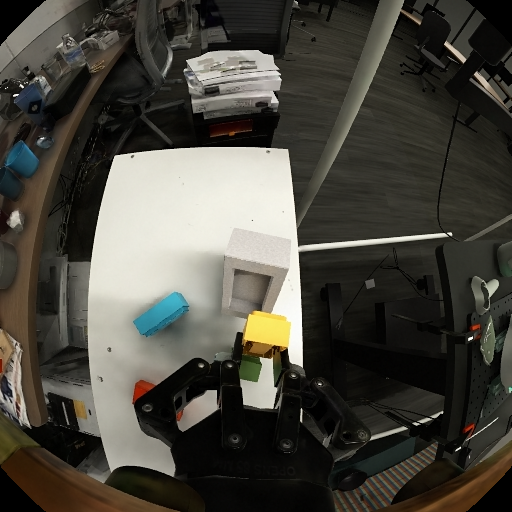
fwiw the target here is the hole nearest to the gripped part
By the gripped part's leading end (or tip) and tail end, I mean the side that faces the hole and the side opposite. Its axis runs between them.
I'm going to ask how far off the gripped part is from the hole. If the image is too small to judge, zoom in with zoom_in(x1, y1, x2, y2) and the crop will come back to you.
zoom_in(190, 210, 330, 350)
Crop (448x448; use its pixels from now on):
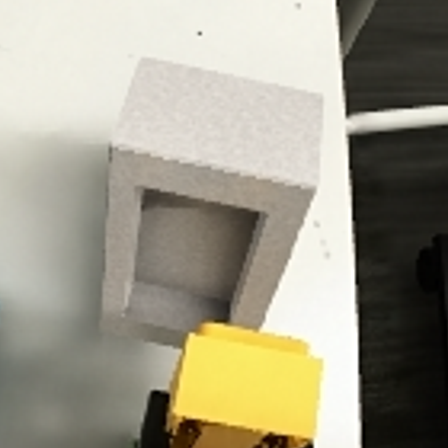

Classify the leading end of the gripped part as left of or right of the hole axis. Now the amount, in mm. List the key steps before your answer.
Leading end at (236, 365), hole at (186, 273)
Gap along the axis ≈ 20.3 mm
Pushed straight in, it lands at (245, 302)
Its miss has a component of 63.6 px right
Scale that way ≈ 3.61 px/mm
Offset = 63.6 / 3.61 = 17.6 mm
Answer: right, 17.6 mm

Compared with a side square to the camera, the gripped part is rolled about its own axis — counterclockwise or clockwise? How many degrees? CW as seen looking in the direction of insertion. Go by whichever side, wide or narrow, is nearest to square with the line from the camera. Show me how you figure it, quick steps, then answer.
Across its leading end, its midline runs from (187, 355) to (284, 374)
Square to the camera, that would run from (187, 357) to (285, 372)
So it's rolled about 7° clockwise
Answer: clockwise, 7 degrees

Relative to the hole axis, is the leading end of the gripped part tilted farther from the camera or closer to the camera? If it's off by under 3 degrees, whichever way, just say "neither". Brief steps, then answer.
If it were straight, the gripped part would be seen about 63° from end-on
It's seen about 72° from end-on
Its tail end leans 72 - 63 = 9° farther from the camera, so its leading end points closer to the camera
Answer: closer

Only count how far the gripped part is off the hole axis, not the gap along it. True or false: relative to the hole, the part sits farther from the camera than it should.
True

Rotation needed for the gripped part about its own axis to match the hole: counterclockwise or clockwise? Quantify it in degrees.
counterclockwise, 1 degree
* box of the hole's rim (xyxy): [123, 185, 268, 339]
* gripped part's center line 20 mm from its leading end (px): (224, 437)
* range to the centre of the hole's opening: 20.0 cm
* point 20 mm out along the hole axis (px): (173, 335)
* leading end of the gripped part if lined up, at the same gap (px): (172, 336)
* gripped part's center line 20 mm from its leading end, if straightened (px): (225, 433)
